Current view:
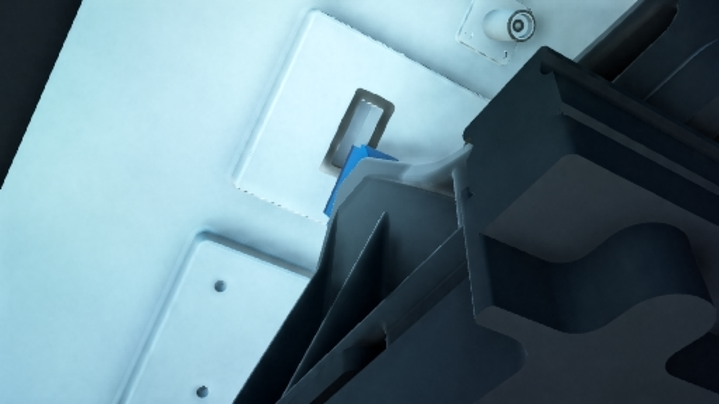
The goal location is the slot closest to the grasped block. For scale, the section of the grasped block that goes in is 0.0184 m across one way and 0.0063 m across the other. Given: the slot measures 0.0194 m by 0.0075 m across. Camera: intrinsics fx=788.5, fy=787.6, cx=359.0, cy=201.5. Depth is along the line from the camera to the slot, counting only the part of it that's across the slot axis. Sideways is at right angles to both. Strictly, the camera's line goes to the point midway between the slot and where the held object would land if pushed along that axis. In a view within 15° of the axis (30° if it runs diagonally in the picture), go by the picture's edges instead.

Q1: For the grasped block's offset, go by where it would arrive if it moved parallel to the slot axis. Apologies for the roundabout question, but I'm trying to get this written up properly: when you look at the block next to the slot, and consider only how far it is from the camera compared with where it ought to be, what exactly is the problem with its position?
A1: It's too close to the camera
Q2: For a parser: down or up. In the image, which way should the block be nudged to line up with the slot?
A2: up
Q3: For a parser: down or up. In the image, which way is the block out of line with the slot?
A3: down
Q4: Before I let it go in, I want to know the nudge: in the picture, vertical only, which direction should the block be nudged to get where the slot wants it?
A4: Up
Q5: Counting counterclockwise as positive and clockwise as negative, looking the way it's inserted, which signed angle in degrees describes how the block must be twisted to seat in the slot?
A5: -2°
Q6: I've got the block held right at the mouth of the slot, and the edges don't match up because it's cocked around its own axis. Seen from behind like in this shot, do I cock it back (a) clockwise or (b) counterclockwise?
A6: a
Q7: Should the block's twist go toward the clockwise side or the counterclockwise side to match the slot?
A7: clockwise
